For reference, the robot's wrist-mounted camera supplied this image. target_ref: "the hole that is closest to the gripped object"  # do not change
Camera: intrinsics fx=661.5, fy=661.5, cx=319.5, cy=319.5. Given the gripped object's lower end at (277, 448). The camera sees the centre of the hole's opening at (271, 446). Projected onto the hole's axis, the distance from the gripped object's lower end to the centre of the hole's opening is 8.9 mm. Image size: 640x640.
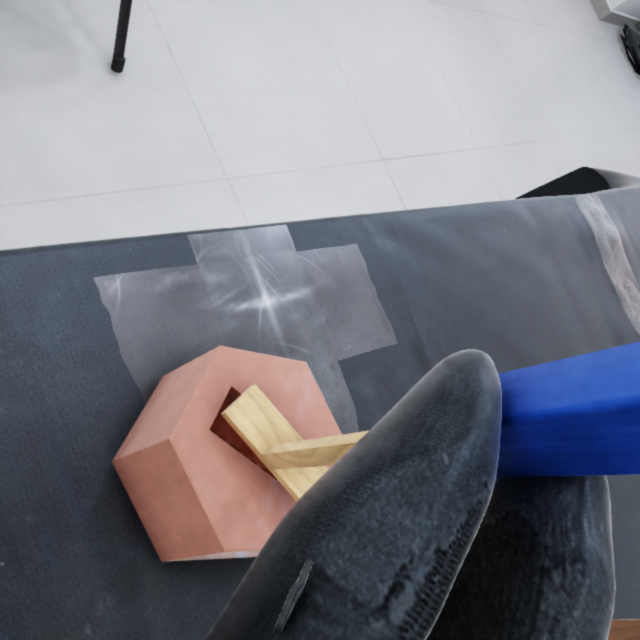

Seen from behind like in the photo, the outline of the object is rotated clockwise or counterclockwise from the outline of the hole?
clockwise
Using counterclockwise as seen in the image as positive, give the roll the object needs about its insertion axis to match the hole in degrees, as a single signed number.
15
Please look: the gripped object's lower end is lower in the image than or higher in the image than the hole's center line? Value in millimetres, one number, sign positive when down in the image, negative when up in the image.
1
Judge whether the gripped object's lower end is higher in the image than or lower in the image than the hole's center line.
Lower
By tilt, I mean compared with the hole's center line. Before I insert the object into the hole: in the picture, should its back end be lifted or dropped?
Lifted
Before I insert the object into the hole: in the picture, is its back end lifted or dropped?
Dropped
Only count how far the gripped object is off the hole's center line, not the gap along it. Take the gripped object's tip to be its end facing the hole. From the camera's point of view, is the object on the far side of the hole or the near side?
The near side
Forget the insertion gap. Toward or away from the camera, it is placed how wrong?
Too much toward the camera
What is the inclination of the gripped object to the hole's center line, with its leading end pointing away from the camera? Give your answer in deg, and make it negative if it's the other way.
18
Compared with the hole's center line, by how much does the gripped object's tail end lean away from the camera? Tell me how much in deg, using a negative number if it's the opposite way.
-18
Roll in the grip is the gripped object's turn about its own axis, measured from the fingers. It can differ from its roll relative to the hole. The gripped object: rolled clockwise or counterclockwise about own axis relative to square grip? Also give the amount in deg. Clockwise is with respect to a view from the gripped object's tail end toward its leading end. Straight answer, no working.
Clockwise, 8 deg
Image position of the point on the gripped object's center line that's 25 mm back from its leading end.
(307, 443)
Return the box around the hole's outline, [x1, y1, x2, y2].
[209, 386, 325, 505]
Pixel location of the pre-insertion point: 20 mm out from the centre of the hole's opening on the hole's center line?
(306, 434)
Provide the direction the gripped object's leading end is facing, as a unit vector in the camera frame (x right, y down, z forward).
[-0.43, 0.22, 0.88]
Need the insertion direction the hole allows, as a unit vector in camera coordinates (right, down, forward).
[-0.66, 0.32, 0.68]
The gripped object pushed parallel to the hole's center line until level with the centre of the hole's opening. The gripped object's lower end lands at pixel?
(261, 452)
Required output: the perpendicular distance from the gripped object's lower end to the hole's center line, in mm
5 mm
